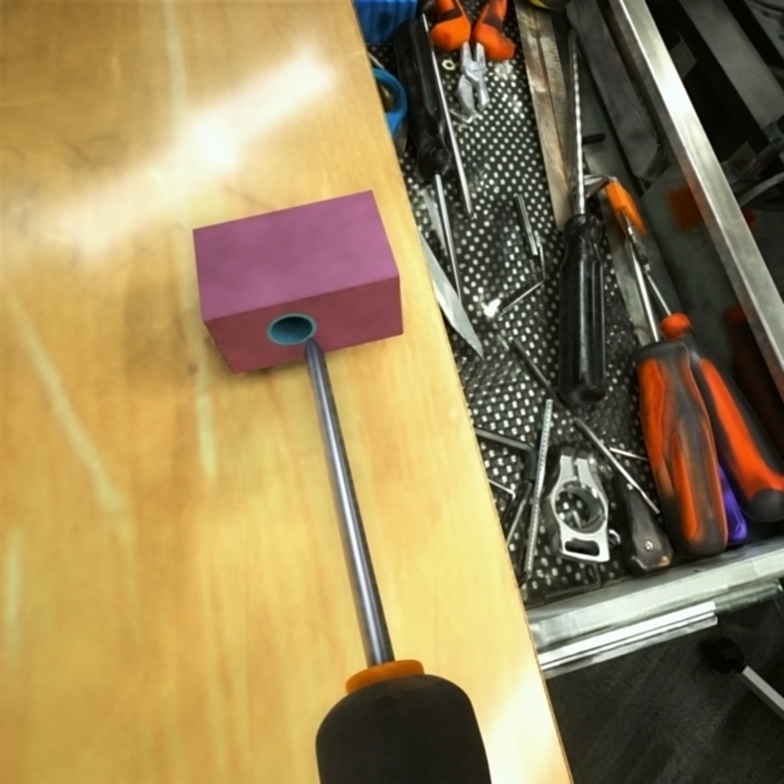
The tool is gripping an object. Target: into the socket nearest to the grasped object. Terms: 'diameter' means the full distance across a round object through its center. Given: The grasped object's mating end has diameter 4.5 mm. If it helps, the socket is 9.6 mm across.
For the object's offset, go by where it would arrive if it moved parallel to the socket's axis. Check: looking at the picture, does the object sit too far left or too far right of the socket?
Too far right

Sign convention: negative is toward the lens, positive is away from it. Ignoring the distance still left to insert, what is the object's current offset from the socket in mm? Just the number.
-3.6

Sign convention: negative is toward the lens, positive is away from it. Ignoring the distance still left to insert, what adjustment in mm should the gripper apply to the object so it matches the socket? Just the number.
3.6

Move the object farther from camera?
Yes

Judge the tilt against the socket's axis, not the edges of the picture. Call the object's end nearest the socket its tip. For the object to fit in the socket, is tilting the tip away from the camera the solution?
No
